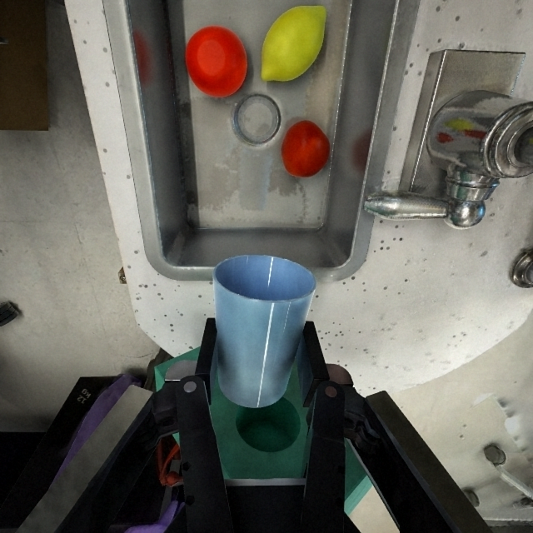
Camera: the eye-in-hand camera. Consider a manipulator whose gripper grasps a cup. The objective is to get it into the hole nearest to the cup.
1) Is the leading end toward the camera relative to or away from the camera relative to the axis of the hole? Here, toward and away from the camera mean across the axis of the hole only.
toward
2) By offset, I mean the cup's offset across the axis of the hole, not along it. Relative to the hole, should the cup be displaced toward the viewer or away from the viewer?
Away from the viewer
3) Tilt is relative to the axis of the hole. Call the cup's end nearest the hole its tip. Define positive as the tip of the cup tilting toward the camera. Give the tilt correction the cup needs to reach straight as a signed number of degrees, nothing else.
-3.7
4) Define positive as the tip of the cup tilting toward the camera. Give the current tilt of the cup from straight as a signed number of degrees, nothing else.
3.7
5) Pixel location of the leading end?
[252, 380]
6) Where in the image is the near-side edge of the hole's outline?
[264, 451]
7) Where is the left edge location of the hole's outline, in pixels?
[236, 414]
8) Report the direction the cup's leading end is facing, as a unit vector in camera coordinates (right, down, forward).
[-0.11, 0.90, 0.41]
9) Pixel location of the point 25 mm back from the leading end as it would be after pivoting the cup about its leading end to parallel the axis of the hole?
[257, 346]
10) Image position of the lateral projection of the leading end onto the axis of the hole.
[277, 365]
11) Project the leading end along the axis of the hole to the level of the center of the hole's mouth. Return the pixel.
[245, 435]
